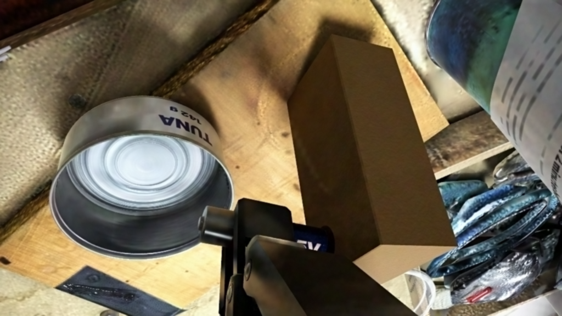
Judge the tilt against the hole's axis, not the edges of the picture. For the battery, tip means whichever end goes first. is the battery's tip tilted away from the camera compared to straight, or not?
no
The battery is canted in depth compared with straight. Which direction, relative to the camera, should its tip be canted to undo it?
Away from the camera
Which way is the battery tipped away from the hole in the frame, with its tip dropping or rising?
dropping
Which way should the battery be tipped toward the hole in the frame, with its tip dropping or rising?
rising
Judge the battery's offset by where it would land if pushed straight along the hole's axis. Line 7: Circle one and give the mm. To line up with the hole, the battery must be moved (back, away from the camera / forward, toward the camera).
Back, away from the camera, 5.3 mm
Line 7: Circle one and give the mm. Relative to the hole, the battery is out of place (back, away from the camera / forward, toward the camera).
Forward, toward the camera, 5.3 mm
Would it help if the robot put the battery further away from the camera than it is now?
Yes
